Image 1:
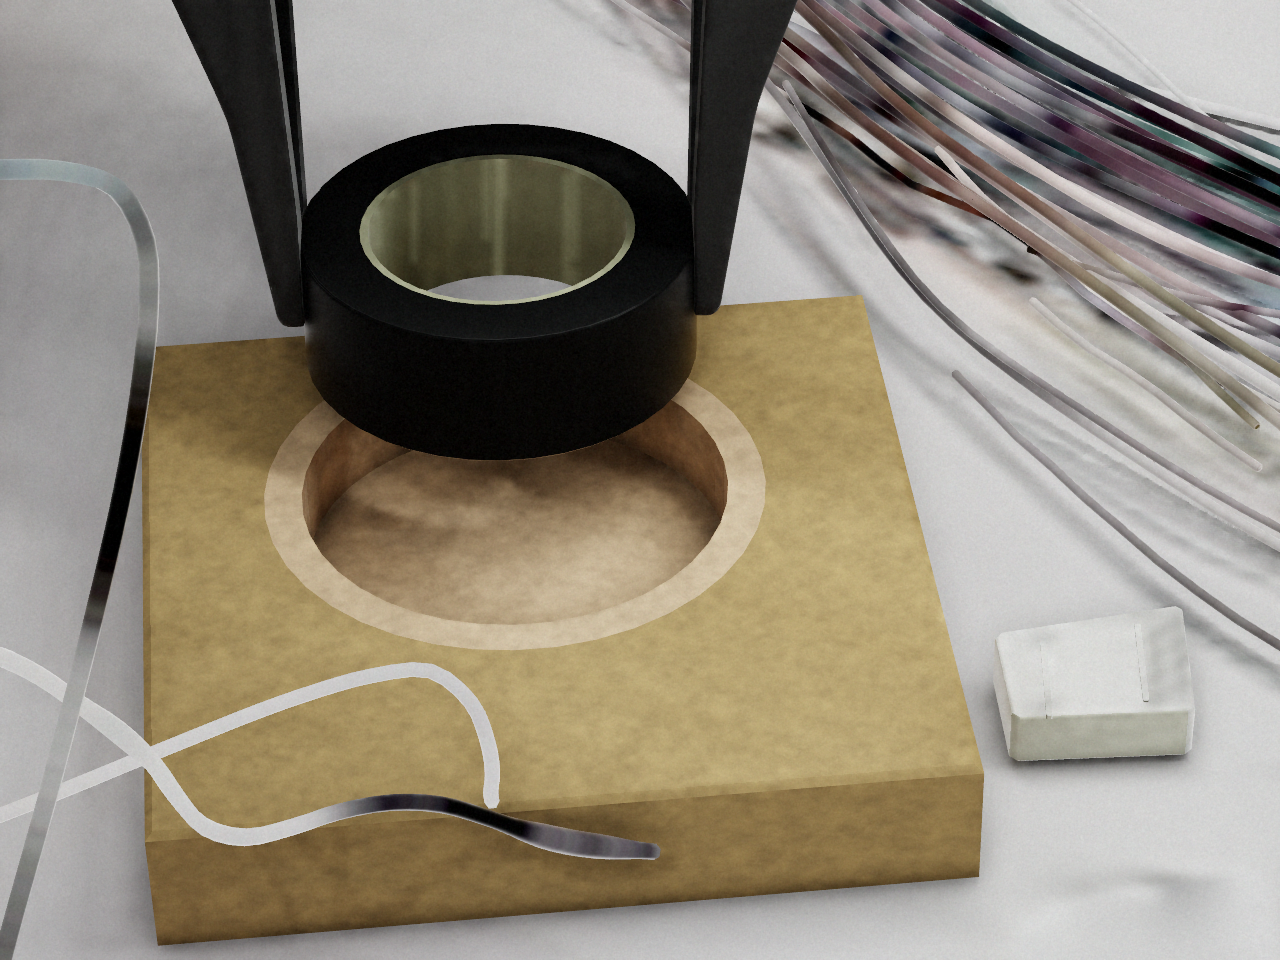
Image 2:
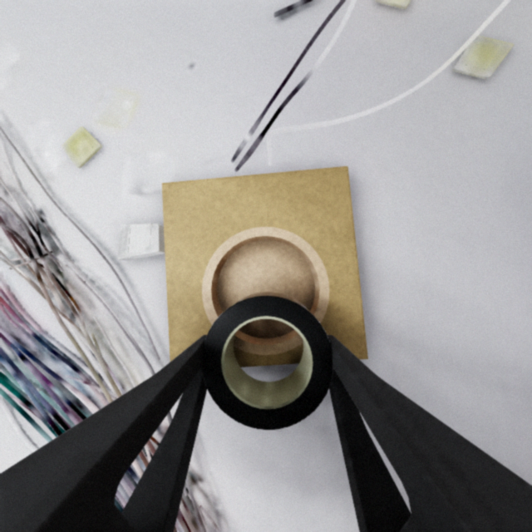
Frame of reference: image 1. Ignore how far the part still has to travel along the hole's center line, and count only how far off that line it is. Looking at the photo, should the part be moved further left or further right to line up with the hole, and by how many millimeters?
Further right, 1.0 mm
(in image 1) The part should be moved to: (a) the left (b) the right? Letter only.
b
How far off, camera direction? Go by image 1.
29.5 mm too far from the camera.
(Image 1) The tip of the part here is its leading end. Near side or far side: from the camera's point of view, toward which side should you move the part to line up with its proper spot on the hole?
Near side
